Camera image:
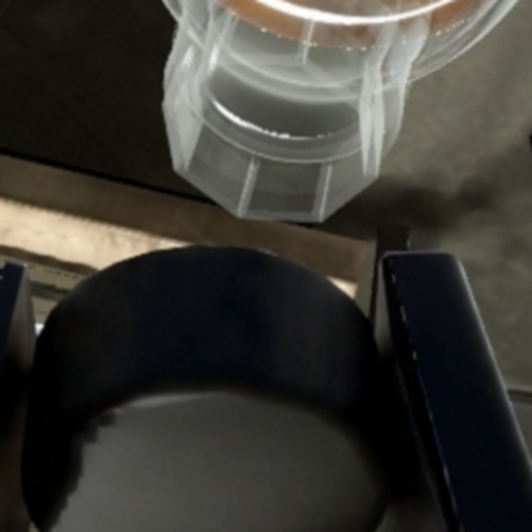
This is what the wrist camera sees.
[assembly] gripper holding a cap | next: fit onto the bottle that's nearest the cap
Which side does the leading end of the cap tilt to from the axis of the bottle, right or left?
Left
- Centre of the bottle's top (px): [268, 141]
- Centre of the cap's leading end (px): [207, 368]
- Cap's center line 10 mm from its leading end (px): [207, 469]
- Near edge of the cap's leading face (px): [236, 243]
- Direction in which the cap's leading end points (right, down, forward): [0.00, -0.54, 0.84]
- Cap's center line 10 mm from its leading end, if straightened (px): [181, 467]
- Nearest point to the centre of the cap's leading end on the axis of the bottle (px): [210, 371]
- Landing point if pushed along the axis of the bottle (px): [265, 138]
